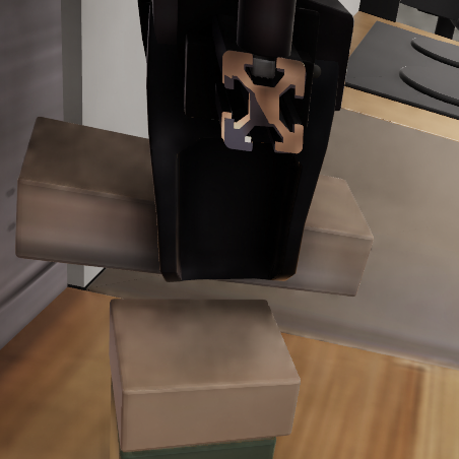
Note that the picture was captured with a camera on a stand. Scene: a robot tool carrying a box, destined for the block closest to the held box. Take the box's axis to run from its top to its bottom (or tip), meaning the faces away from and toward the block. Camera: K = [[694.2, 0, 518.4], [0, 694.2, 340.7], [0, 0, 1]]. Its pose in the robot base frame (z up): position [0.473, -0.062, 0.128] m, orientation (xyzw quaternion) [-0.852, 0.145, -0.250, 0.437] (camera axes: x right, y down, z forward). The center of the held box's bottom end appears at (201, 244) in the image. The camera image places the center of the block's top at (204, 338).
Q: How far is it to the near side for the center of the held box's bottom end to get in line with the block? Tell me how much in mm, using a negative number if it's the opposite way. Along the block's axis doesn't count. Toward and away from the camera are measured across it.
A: 20
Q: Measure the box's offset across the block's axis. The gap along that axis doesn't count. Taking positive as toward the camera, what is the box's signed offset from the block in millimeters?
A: -20 mm
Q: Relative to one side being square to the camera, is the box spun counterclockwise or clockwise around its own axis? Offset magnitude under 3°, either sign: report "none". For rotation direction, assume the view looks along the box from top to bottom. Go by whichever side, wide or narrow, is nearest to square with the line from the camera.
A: counterclockwise
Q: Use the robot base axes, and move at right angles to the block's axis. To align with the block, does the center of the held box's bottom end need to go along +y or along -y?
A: -y
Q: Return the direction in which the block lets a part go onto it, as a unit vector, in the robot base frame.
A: [0.00, 0.00, -1.00]
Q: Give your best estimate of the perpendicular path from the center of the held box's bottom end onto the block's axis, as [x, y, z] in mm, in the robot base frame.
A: [-1.7, -20.4, 0.0]
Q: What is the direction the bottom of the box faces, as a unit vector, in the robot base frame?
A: [-0.07, 0.02, -1.00]
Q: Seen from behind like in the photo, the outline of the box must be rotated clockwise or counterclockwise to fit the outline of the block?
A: counterclockwise
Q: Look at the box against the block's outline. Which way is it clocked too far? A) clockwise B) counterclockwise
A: A
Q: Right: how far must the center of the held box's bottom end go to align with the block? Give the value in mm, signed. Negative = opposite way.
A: 2
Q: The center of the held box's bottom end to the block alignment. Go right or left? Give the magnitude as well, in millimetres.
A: right, 2 mm
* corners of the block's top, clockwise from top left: (108, 296), (268, 297), (303, 381), (120, 392)
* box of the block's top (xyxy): [108, 296, 303, 392]
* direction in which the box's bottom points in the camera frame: [-0.37, 0.81, 0.47]
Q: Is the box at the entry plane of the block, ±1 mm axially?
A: no
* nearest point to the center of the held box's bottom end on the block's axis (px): (208, 297)
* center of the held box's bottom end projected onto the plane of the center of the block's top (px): (197, 282)
